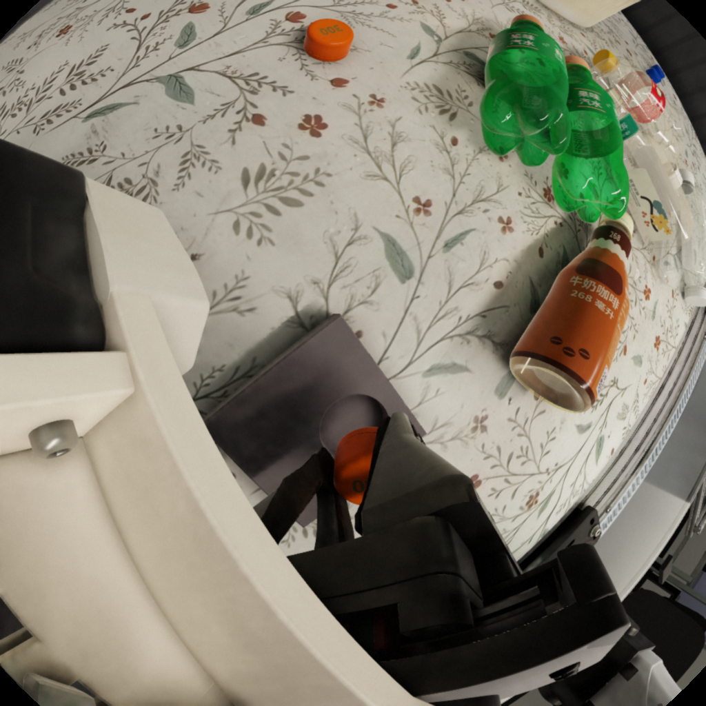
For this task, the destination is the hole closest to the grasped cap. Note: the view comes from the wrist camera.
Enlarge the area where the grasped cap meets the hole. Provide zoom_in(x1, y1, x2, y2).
zoom_in(280, 370, 440, 530)
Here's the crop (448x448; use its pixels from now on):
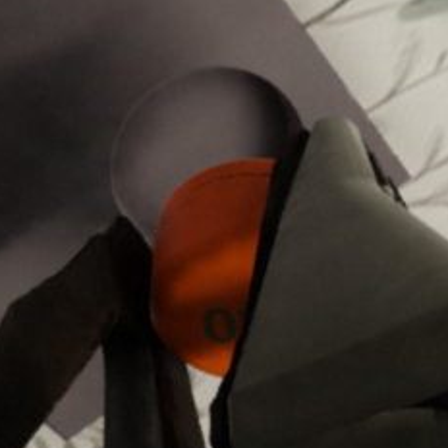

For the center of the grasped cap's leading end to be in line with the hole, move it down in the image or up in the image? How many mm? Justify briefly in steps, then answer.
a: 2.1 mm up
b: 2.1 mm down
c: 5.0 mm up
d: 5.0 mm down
Leading end at [255, 237], hole at [210, 164]
Gap along the axis ≈ 27.4 mm
Pushed straight in, it lands at [212, 175]
Its miss has a component of 11.1 px down in the image
Scale that way ≈ 5.21 px/mm
Offset = 11.1 / 5.21 = 2.1 mm
Final answer: a

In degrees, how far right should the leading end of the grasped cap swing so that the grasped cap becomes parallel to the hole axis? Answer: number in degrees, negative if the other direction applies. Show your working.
Leading end at [255, 237]
10 mm back along its center line: [256, 282]
If it were straight, that would be at [275, 266]
The difference has a component of 16.8 px left
At about 6.81 px/mm, that's 16.8 / 6.81 = 2.5 mm
Its rear end leans asin(2.5 / 10) = 14° that way, so its leading end points right
Final answer: -14

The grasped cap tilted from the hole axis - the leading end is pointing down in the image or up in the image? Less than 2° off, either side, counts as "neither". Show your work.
Leading end at [255, 237]
10 mm back along its center line: [256, 282]
If it were straight, that would be at [275, 266]
The difference has a component of 16.7 px down in the image
At about 6.16 px/mm, that's 16.7 / 6.16 = 2.7 mm
Its rear end leans asin(2.7 / 10) = 16° that way, so its leading end points up in the image
Final answer: up
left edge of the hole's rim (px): [109, 171]
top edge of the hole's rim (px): [211, 66]
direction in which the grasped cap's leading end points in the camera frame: [0.03, -0.39, 0.92]
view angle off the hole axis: 24°
